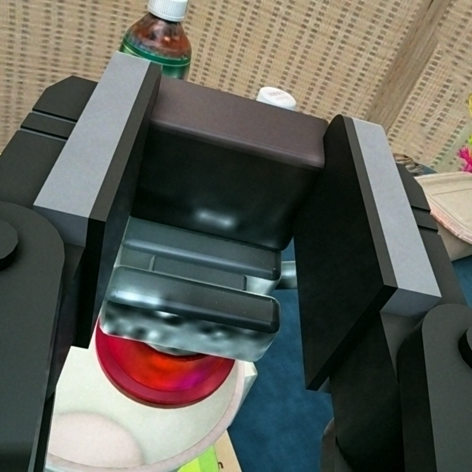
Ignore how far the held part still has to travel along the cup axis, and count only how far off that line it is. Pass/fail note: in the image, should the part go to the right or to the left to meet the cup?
To the left

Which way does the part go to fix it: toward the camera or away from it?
Away from the camera, 1.0 mm.

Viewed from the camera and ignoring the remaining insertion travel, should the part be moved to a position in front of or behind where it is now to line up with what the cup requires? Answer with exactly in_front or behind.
behind

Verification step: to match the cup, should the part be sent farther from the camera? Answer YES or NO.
YES

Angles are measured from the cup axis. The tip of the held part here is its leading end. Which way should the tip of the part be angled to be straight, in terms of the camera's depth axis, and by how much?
Toward the camera, 12°

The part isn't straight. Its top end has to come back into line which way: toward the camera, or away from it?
away

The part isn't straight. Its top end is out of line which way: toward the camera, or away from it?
toward
